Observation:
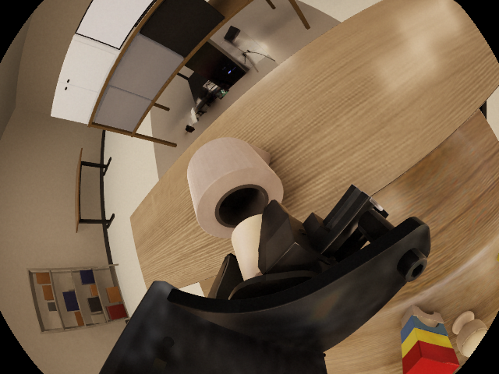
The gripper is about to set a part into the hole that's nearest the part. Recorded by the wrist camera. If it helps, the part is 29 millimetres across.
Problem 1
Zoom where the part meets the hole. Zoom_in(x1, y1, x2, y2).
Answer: zoom_in(190, 180, 290, 280)
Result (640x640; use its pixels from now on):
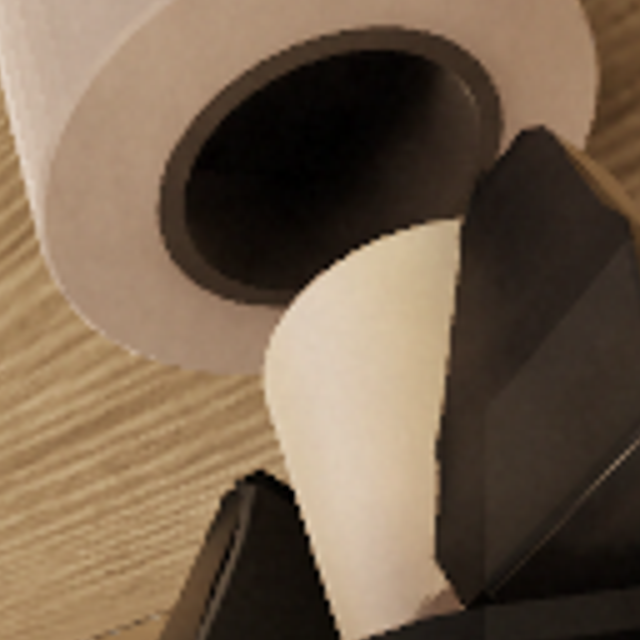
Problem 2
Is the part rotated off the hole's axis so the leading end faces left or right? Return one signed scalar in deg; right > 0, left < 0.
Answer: +3
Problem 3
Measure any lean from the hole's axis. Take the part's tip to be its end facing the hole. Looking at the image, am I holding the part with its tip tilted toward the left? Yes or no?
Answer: No
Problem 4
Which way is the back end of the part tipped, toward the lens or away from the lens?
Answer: Toward the lens
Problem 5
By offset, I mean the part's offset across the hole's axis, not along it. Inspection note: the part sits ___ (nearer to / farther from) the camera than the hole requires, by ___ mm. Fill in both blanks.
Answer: Farther from, 2 mm
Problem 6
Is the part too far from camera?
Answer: Yes
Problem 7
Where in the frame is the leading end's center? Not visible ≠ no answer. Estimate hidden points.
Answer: (427, 345)
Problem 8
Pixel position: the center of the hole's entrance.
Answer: (336, 179)
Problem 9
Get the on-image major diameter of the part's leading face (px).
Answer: 336
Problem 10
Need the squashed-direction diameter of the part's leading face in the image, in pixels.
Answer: 217
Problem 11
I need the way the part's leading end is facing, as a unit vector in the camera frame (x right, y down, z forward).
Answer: [-0.28, -0.52, 0.81]
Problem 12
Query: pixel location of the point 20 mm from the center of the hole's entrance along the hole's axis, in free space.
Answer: (419, 332)
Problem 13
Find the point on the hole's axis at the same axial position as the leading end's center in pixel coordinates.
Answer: (418, 331)
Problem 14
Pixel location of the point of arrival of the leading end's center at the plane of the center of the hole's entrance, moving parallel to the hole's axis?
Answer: (345, 193)
